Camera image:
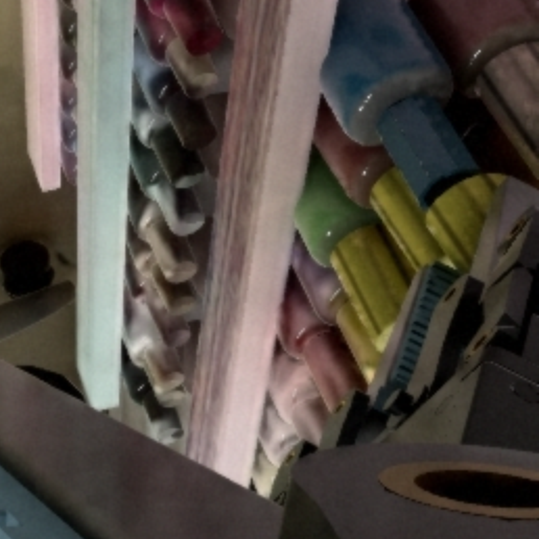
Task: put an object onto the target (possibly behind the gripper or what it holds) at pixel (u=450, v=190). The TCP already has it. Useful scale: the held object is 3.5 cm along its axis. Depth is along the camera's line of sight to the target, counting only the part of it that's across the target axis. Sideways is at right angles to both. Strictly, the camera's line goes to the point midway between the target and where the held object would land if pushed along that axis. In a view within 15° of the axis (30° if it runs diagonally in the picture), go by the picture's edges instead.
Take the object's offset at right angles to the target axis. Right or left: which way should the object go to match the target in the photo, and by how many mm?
Left, 1.8 mm
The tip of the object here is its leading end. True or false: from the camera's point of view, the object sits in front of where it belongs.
False
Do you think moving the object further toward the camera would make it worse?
No
